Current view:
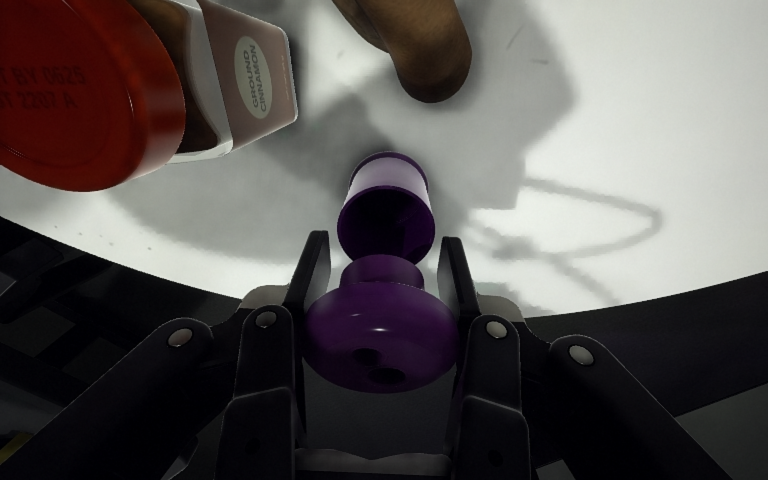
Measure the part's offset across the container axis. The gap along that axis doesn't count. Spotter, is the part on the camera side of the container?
No

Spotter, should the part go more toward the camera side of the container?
Yes

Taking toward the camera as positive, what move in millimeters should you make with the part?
3.5 mm

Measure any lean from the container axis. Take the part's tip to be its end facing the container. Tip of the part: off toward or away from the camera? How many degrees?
Toward, 14°

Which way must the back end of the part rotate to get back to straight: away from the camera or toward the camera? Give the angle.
Toward the camera, 14°
